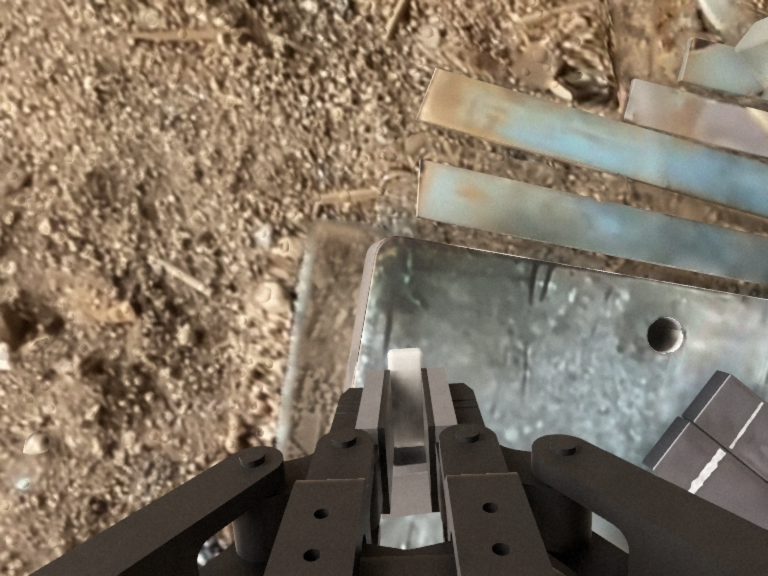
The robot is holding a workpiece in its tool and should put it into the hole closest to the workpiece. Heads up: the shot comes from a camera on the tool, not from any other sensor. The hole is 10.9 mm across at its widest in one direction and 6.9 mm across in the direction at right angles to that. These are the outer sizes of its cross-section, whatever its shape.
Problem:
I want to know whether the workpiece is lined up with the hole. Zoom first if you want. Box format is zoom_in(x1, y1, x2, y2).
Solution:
zoom_in(290, 290, 500, 500)
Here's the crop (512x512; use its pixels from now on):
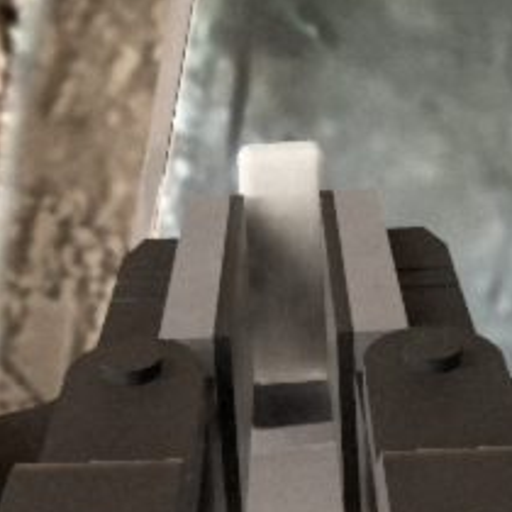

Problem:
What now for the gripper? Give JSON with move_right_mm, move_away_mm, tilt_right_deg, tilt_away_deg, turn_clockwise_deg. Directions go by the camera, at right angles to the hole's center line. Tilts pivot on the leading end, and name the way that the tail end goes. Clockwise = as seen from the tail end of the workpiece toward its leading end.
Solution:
{"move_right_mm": -0.4, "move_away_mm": 2.6, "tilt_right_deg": 0, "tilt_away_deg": -27, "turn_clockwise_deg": -1}

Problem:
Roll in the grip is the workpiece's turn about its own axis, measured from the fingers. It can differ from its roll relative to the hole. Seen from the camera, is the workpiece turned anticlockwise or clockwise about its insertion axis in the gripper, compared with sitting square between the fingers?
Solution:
Anticlockwise
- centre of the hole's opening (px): [291, 401]
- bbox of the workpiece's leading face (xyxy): [251, 365, 336, 388]
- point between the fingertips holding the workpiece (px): [286, 294]
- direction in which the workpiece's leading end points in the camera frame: [0.06, 0.99, 0.10]
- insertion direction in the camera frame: [0.06, 0.84, 0.54]
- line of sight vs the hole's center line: 40°
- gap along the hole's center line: 7.6 mm
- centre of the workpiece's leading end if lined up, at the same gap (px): [289, 359]
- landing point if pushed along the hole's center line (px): [295, 419]
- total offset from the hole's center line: 2.7 mm
